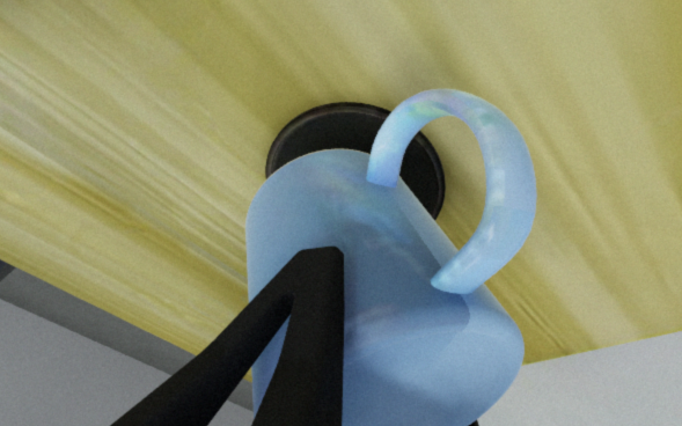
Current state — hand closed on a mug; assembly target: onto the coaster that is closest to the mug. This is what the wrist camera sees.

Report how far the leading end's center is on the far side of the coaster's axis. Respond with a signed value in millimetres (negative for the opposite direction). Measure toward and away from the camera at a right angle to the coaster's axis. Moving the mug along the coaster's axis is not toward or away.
-13.1
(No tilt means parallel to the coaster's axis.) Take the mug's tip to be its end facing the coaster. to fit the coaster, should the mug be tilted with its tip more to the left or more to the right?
right
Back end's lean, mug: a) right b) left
a
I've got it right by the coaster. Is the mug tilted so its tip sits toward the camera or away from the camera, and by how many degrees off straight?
Tip away from the camera, 12°
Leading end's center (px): (332, 225)
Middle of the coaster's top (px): (353, 193)
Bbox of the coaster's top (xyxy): [264, 106, 444, 254]
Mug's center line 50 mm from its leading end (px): (360, 301)
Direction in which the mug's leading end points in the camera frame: [-0.28, -0.58, 0.77]
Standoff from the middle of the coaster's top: 45.7 mm
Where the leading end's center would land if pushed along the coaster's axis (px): (347, 173)
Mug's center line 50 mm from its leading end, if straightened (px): (306, 313)
